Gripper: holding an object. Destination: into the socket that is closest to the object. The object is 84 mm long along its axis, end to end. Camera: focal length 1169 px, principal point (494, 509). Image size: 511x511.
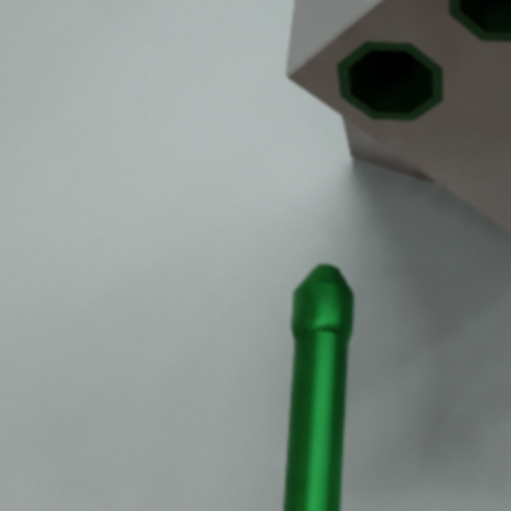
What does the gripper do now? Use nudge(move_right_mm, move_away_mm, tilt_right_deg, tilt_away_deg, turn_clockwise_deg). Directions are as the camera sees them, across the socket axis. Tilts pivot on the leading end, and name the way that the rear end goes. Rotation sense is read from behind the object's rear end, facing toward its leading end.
nudge(5.3, 0.4, -2, -3, 0)
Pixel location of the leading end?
(326, 269)
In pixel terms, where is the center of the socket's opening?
(390, 82)
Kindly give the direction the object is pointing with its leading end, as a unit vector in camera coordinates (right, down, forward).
[-0.01, -0.93, 0.36]
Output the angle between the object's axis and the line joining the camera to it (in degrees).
57°
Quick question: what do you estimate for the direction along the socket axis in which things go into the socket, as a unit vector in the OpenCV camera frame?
[0.02, -0.91, 0.42]
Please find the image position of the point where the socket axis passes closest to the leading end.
(377, 277)
